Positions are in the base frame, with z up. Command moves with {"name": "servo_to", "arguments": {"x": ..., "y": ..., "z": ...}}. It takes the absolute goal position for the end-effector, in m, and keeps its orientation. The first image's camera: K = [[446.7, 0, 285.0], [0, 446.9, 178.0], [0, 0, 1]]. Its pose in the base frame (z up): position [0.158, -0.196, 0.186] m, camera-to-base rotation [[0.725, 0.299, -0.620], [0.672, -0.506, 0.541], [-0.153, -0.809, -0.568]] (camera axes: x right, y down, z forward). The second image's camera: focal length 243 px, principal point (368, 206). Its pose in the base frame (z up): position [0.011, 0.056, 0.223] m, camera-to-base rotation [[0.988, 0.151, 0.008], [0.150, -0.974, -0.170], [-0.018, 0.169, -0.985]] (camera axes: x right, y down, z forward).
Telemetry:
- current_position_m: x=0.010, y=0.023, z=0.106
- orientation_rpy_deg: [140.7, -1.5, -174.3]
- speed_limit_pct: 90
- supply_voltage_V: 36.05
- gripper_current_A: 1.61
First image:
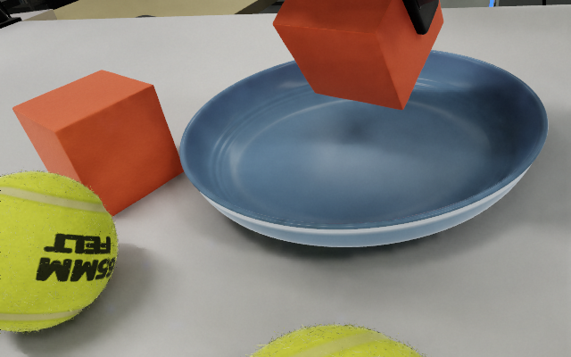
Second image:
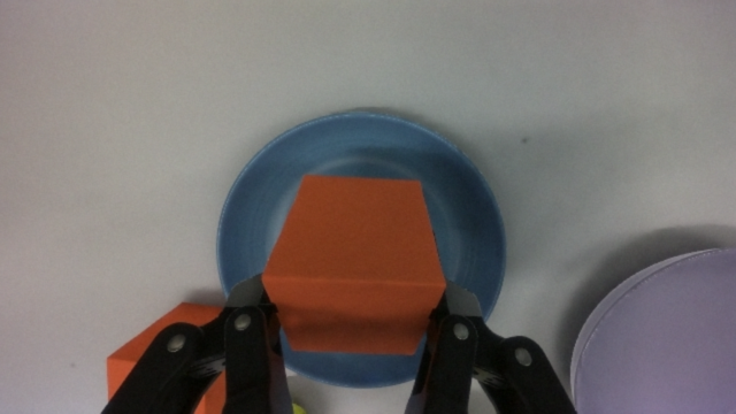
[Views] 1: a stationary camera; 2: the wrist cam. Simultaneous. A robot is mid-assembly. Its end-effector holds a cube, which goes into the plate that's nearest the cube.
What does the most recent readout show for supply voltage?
36.05 V

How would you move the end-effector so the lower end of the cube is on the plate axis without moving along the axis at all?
{"name": "servo_to", "arguments": {"x": 0.014, "y": -0.012, "z": 0.106}}
